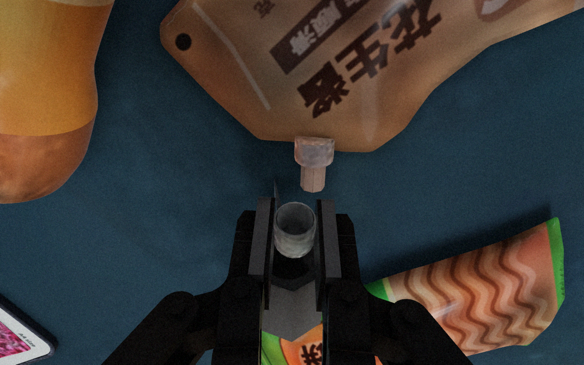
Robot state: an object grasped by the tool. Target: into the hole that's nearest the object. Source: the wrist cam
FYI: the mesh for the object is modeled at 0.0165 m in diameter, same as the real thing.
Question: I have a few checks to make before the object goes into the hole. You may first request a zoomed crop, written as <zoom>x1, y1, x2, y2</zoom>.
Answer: <zoom>240, 160, 380, 300</zoom>
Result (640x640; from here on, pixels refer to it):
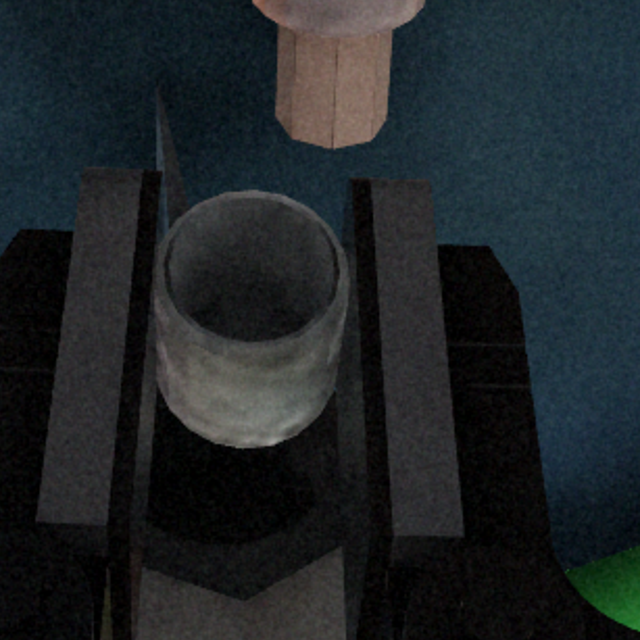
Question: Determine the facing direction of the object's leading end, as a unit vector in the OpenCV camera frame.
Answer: [-0.02, 0.56, 0.83]
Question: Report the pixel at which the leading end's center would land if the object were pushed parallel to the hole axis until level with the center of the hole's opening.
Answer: (243, 431)
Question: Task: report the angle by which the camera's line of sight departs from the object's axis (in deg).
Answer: 26°
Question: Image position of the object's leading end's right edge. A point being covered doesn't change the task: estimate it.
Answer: (335, 373)
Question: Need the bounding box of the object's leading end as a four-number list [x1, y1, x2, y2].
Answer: [155, 290, 335, 454]
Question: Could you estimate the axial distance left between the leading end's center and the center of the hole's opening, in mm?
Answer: 8 mm
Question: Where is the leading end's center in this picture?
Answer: (245, 370)
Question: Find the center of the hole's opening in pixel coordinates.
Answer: (221, 466)
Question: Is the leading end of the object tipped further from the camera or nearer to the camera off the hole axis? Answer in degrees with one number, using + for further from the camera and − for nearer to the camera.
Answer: +22
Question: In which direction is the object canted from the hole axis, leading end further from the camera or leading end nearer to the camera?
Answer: further
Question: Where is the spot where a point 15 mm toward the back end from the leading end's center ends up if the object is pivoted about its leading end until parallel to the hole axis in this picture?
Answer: (250, 240)
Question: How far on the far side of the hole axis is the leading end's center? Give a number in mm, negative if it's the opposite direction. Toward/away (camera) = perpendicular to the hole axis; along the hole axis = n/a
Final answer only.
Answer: +5
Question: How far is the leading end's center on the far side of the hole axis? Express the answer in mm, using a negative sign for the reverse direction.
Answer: +5
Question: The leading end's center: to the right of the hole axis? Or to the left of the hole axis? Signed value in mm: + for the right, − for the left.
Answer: +2
